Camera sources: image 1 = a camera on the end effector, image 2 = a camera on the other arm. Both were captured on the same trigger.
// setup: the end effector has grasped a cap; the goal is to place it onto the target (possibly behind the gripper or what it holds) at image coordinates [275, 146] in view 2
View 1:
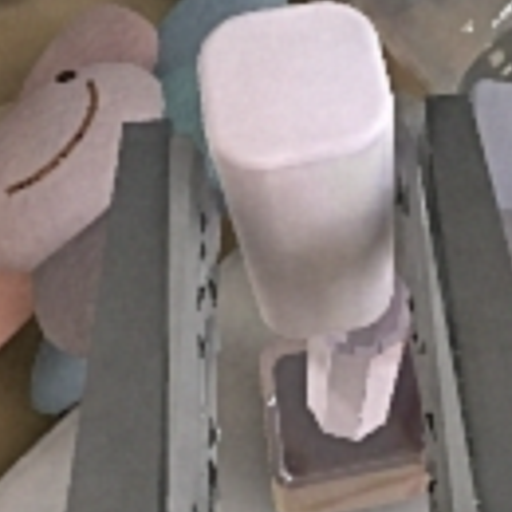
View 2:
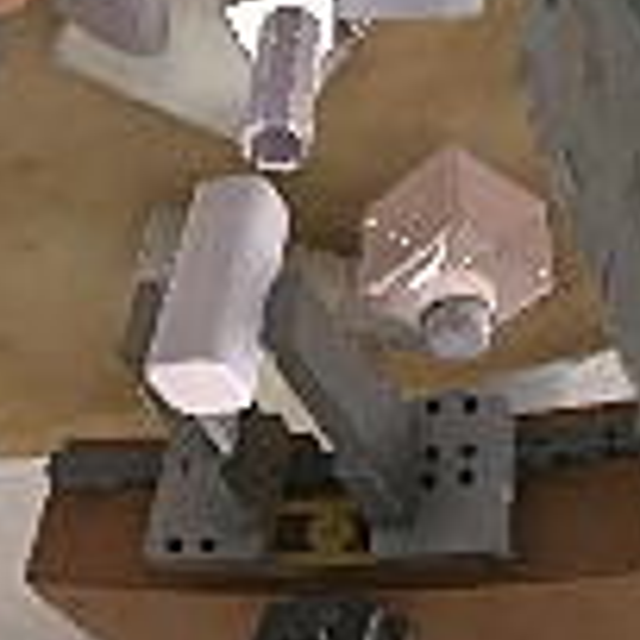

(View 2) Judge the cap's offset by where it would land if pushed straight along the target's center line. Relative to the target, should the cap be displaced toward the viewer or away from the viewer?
Toward the viewer

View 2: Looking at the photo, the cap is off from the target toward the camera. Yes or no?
No

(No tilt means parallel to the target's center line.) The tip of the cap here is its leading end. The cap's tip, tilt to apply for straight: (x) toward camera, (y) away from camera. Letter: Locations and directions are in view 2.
y

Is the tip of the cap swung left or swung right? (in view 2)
It's swung right.

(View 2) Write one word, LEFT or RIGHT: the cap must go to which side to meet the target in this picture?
RIGHT

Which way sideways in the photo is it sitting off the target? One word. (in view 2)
left
